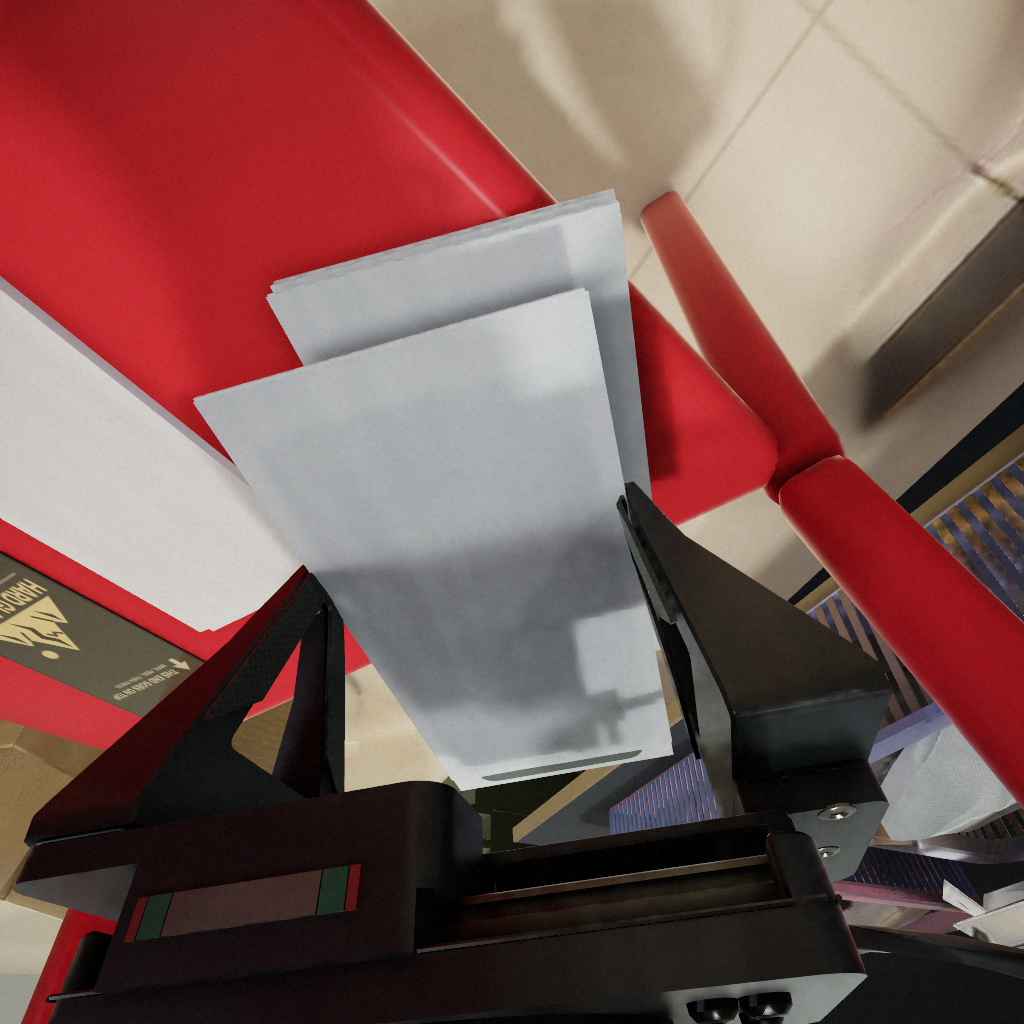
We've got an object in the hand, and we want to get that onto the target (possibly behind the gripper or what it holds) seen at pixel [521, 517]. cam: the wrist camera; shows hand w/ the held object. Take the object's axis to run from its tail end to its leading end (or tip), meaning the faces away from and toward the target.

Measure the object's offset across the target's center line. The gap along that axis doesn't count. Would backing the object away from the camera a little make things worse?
Yes

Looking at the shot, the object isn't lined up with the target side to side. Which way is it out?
Left

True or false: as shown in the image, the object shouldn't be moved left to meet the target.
True

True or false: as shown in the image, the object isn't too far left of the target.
False

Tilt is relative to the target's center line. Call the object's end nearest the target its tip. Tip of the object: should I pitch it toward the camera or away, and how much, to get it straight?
Toward, 6°

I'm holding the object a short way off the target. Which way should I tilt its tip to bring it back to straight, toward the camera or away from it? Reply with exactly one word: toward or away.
toward

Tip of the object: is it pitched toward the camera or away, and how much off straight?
Away, 6°
